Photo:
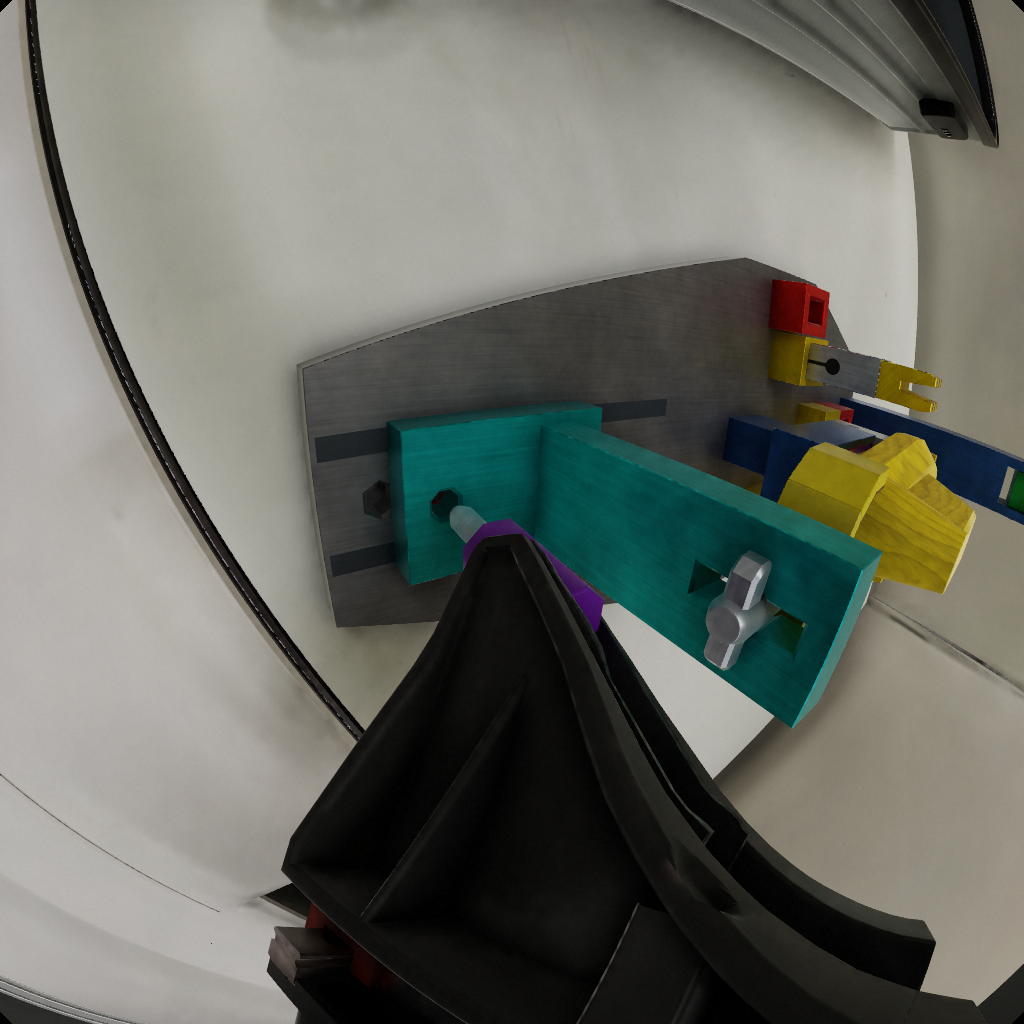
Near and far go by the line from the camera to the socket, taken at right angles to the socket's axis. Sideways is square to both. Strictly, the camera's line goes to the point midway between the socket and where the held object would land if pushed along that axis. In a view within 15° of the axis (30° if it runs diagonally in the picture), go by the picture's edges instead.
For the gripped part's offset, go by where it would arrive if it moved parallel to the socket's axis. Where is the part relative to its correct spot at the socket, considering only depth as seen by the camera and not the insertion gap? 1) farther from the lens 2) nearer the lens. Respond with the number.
2
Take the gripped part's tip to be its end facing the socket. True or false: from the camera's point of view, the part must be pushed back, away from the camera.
True
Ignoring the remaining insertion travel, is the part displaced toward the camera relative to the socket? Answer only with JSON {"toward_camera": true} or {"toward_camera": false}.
{"toward_camera": true}
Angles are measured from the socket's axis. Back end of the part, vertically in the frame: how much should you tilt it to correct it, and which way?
3.4°, up
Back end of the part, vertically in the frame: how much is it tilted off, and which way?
3.4°, down
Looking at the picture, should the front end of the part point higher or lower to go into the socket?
lower
